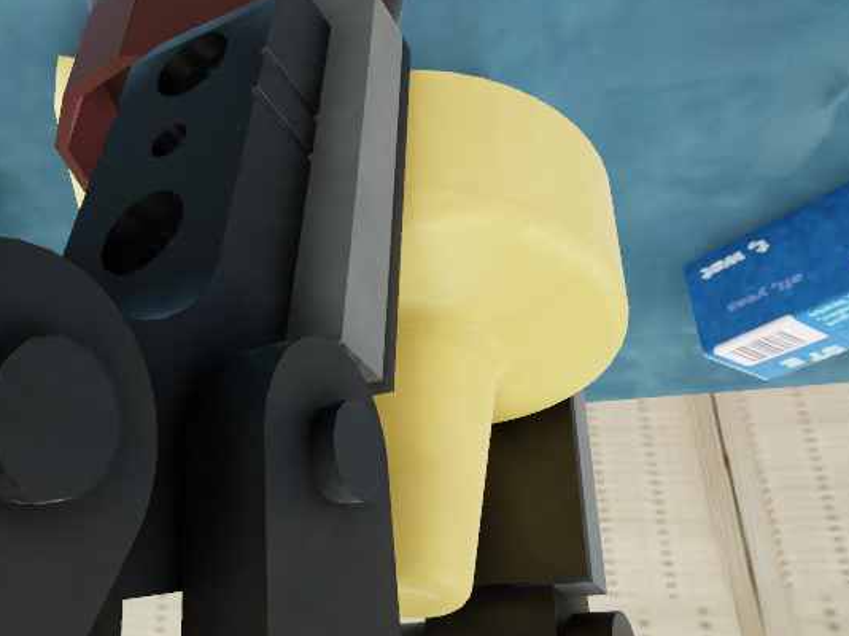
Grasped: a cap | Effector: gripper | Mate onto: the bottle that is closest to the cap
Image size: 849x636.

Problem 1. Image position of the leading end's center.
(413, 214)

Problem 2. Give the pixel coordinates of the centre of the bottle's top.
(212, 164)

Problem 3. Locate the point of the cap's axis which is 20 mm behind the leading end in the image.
(407, 379)

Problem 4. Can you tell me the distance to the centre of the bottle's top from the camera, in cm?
9.6 cm

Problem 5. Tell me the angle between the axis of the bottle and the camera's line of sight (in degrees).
52°

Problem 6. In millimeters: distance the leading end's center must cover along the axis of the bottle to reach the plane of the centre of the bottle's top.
6.8 mm

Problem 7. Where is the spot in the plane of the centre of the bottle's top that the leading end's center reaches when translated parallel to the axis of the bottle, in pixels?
(413, 166)

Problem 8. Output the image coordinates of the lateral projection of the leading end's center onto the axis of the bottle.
(204, 212)

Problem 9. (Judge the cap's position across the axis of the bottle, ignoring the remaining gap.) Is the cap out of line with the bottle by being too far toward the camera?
Yes

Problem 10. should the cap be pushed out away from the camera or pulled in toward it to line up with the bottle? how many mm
pushed out away from the camera, 3.2 mm

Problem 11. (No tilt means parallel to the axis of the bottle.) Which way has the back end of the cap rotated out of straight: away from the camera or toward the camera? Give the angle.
Toward the camera, 3°

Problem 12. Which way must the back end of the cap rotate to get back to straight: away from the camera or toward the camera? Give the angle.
Away from the camera, 3°
